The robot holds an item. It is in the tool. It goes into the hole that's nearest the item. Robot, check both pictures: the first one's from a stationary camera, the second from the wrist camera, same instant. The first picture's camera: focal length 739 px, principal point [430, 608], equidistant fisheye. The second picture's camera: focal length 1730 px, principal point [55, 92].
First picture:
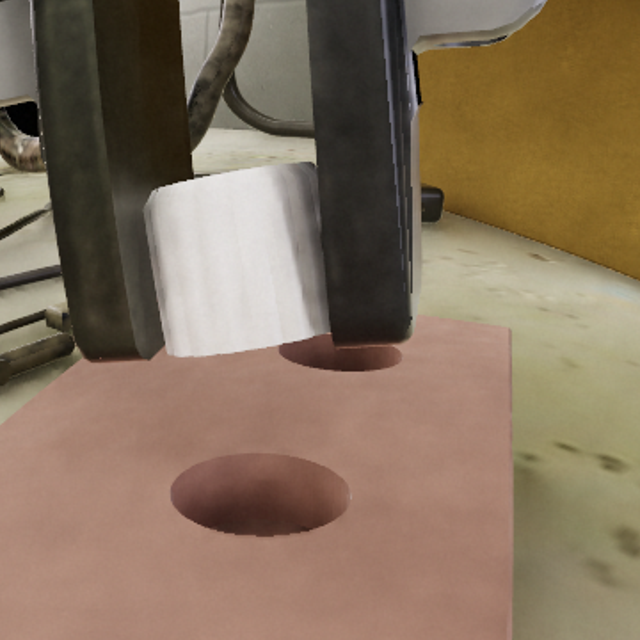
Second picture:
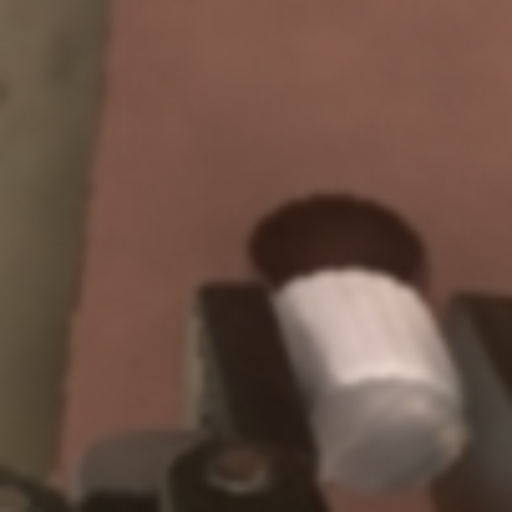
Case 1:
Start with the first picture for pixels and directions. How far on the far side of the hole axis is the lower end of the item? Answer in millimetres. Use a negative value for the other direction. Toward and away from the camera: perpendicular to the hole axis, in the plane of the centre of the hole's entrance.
-0.3
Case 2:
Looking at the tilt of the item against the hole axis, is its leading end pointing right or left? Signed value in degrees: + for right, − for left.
10
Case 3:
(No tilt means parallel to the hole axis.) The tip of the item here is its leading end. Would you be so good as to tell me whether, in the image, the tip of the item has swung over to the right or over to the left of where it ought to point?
It has swung 10° over to the right.
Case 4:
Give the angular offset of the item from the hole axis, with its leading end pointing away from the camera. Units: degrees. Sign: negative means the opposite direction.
-9
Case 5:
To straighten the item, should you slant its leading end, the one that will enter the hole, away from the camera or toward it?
away
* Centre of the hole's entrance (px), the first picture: [259, 490]
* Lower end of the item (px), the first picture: [258, 333]
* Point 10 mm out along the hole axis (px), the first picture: [258, 408]
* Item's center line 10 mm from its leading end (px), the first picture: [242, 234]
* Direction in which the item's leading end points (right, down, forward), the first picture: [0.09, 0.83, 0.54]
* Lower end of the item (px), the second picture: [341, 340]
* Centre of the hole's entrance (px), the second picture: [336, 270]
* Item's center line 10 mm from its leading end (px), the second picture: [364, 397]
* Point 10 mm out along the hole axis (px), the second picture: [339, 308]
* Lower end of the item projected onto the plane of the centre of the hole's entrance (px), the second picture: [336, 268]
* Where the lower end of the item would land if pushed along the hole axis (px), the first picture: [259, 492]
